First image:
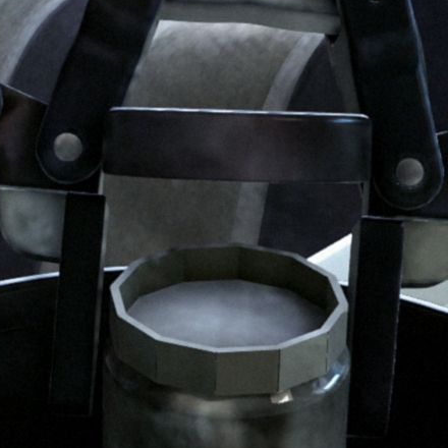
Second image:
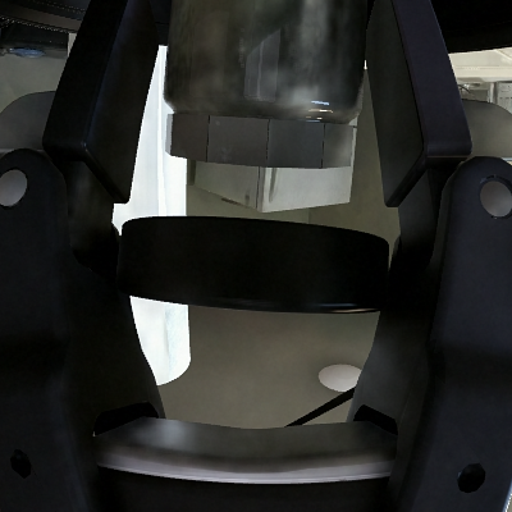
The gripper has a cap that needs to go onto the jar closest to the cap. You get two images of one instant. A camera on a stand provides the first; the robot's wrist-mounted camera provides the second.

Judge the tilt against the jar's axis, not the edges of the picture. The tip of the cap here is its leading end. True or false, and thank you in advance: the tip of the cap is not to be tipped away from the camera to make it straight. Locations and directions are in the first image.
False
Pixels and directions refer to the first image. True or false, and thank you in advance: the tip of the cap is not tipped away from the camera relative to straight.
True
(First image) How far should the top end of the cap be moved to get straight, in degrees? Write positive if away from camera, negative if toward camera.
-23°
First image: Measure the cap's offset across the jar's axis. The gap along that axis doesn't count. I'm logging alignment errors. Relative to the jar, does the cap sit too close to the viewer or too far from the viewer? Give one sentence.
It sits too far from the viewer.
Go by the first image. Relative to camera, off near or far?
Far
